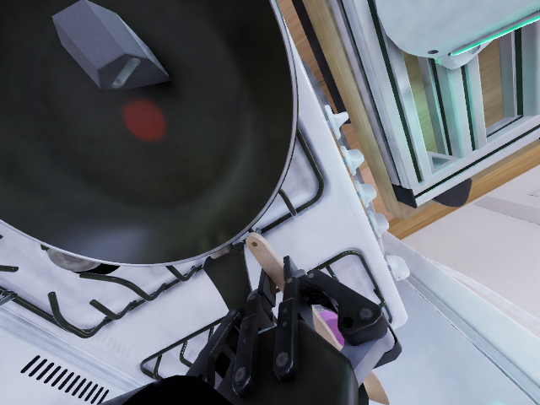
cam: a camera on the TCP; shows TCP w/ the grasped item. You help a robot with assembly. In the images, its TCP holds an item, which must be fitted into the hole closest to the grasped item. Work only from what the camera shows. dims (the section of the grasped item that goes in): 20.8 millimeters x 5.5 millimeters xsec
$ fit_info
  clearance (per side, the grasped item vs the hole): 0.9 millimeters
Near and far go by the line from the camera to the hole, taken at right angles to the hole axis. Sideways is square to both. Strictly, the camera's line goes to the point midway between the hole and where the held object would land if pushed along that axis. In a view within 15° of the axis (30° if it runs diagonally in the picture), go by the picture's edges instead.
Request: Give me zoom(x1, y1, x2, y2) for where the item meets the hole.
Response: zoom(30, 20, 320, 310)
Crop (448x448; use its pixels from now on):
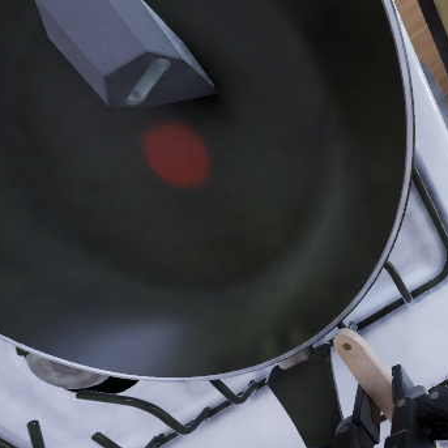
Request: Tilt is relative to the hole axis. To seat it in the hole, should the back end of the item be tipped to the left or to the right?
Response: right
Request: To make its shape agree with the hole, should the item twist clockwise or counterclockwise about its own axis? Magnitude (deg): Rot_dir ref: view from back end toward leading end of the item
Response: 5 degrees clockwise
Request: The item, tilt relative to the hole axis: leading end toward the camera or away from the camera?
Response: Away
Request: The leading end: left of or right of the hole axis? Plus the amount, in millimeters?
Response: 3 mm left
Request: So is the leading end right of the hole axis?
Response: No
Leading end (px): x=339, y=331
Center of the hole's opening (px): x=147, y=82
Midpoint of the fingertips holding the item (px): x=385, y=383
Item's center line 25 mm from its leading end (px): x=361, y=361
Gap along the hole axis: 144 mm
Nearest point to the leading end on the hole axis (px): x=343, y=328
